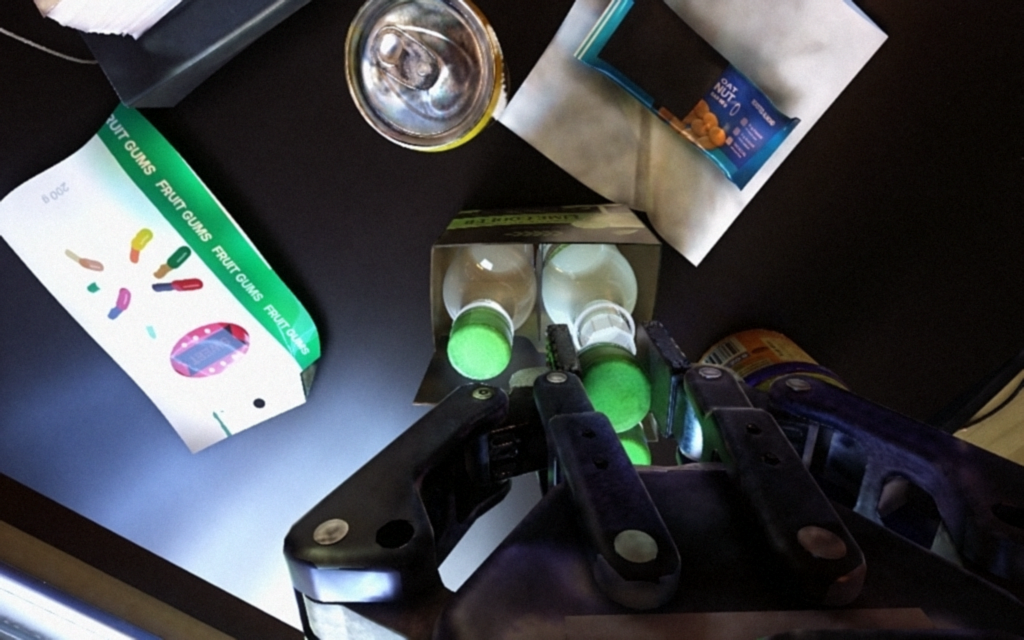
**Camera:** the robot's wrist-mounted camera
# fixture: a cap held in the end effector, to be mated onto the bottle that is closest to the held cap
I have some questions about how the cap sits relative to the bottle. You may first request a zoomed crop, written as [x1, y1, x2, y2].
[460, 270, 640, 450]
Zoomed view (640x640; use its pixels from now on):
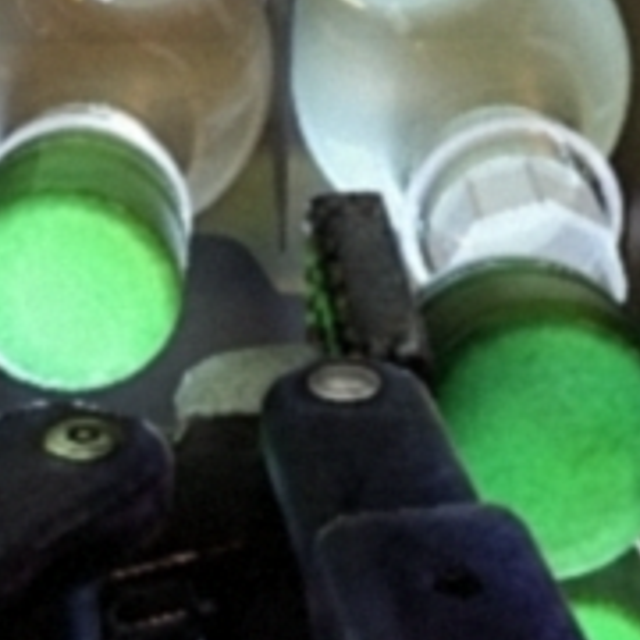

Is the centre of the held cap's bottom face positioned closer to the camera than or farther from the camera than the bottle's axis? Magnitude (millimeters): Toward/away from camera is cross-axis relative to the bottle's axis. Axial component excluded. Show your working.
Leading end at [506, 386], bottle at [533, 286]
Gap along the axis ≈ 31.9 mm
Pushed straight on, it lands at [465, 244]
Its miss has a component of 59.5 px closer to the camera
Scale that way ≈ 8.18 px/mm
Offset = 59.5 / 8.18 = 7.3 mm
Final answer: 7.3 mm closer

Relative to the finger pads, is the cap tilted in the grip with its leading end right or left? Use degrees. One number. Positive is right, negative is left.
0

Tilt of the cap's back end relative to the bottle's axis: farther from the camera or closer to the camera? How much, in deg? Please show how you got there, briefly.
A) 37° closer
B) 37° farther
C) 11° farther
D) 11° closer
Leading end at [506, 386]
10 mm back along its center line: [526, 418]
If it were straight, that would be at [522, 441]
The difference has a component of 19.0 px closer to the camera
At about 9.82 px/mm, that's 19.0 / 9.82 = 1.9 mm
Its back end leans asin(1.9 / 10) = 11° that way, so its leading end points farther from the camera
Final answer: D
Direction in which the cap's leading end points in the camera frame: [0.00, -0.18, 0.98]
